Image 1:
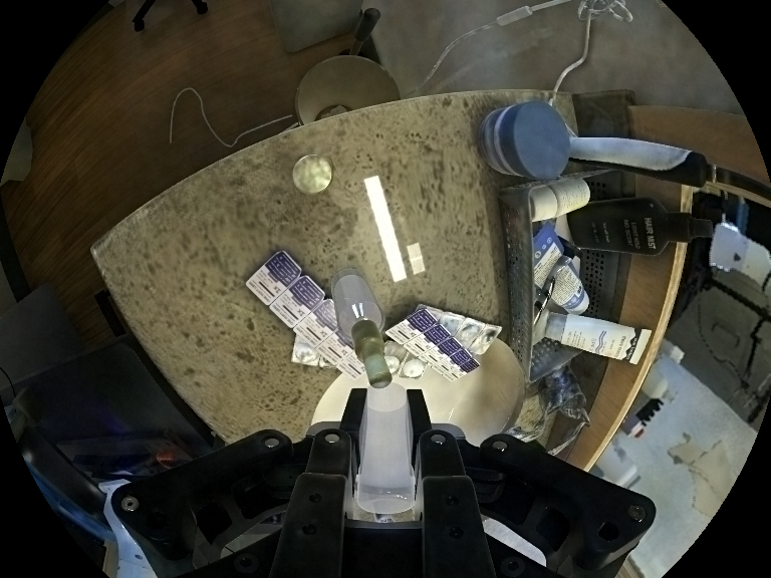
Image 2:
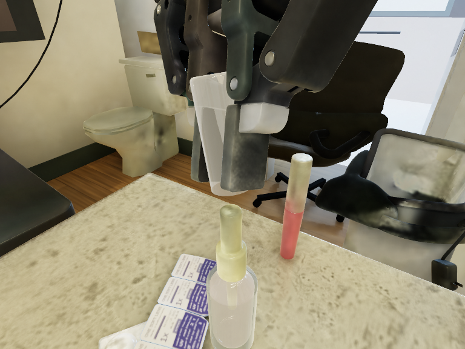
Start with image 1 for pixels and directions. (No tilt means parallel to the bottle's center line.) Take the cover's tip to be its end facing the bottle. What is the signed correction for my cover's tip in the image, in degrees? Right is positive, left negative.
-13°
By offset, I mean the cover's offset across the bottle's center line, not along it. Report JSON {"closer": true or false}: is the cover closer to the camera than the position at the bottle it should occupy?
{"closer": true}
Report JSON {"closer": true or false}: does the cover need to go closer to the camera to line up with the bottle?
{"closer": false}
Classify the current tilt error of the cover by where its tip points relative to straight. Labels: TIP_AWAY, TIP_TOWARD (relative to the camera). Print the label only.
TIP_AWAY
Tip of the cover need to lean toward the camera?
Yes
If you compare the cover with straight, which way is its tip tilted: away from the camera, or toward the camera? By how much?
Away from the camera, 3 degrees
